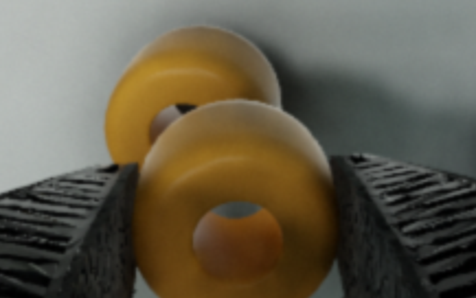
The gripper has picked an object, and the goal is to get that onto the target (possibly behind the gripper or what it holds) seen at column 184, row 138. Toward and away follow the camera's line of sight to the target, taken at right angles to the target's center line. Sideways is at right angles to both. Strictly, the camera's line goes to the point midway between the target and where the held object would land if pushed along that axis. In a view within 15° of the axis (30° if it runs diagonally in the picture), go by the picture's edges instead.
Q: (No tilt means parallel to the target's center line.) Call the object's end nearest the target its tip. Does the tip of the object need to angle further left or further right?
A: Further right
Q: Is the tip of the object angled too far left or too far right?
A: Too far left
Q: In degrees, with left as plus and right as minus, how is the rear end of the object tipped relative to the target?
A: -7.9°
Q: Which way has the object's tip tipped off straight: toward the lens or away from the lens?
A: Away from the lens, by 5.1°.
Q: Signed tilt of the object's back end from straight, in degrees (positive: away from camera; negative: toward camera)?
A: -5.1°
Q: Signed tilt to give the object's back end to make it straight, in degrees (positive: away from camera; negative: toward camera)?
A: +5.1°
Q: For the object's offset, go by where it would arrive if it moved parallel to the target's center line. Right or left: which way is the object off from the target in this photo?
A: It's off to the right.
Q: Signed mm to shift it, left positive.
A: 10 mm
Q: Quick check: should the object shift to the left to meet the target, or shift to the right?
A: It should shift to the left.
